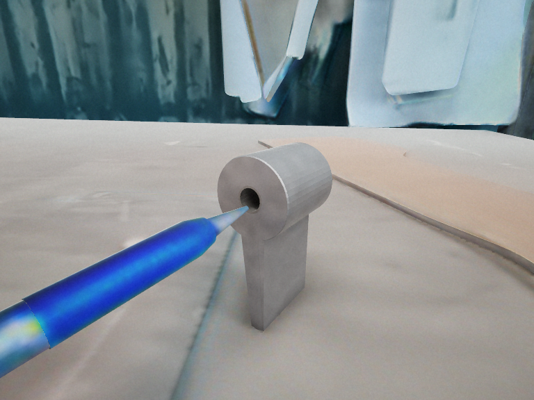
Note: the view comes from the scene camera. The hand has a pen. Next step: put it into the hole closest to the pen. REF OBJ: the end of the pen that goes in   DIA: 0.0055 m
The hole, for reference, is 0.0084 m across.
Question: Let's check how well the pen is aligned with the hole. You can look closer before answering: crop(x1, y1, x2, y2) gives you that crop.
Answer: crop(170, 160, 270, 260)
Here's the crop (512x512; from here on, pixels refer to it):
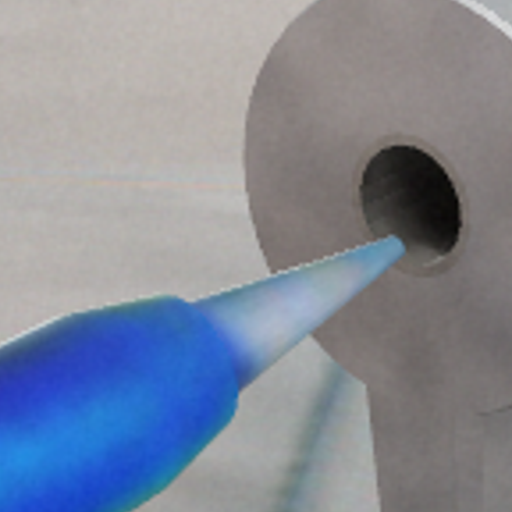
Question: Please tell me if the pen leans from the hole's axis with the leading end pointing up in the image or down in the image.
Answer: Up
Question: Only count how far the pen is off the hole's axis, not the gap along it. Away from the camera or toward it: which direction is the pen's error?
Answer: Away from the camera.
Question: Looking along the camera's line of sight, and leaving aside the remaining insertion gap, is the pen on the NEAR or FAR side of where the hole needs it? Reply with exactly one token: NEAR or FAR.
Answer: FAR
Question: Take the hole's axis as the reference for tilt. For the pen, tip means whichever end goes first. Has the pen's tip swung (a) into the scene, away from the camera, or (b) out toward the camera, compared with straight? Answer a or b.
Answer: b
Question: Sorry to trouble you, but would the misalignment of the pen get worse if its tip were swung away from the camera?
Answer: No
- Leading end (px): (395, 247)
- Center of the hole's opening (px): (409, 206)
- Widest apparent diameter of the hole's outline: 125 px
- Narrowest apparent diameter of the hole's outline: 94 px
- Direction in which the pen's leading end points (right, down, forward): [0.62, -0.35, 0.71]
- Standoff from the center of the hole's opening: 2.0 mm
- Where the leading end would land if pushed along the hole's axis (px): (413, 238)
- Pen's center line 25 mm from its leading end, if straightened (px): (114, 382)
